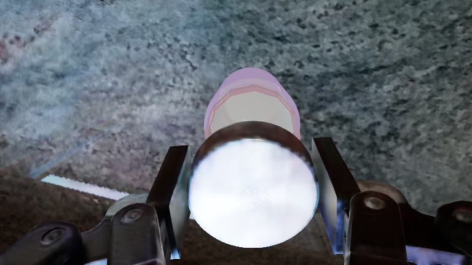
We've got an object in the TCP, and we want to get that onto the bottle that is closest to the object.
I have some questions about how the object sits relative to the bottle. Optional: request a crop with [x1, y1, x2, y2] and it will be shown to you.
[140, 15, 390, 265]
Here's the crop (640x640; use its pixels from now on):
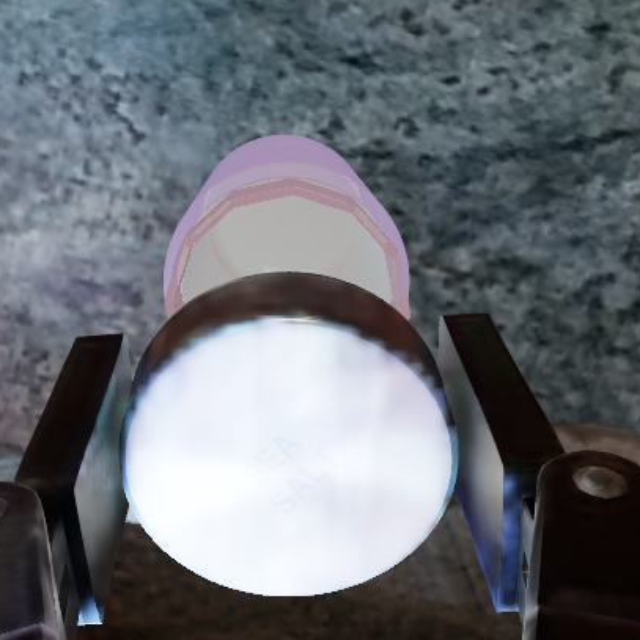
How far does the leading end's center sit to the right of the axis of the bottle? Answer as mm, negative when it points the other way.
-0.7
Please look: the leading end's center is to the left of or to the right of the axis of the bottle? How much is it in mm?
left, 0.7 mm
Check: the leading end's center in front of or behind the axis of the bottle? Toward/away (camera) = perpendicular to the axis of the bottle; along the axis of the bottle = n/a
behind
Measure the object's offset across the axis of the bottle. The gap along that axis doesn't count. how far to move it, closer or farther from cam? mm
closer, 11.4 mm
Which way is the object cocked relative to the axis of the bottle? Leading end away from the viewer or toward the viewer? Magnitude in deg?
toward, 10°
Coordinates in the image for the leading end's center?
[286, 412]
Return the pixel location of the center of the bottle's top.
[287, 309]
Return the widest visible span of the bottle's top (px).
243 px
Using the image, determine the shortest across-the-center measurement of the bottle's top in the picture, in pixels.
231 px
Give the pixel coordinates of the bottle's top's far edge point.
[291, 422]
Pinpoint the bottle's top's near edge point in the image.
[282, 187]
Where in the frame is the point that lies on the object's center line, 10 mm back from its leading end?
[287, 452]
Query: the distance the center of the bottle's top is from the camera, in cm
13.7 cm
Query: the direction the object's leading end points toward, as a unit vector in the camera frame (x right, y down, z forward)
[0.03, -0.42, 0.91]
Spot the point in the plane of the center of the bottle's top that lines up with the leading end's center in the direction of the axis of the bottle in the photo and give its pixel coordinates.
[285, 377]
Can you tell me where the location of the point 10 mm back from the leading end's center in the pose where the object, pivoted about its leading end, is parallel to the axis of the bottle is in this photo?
[287, 440]
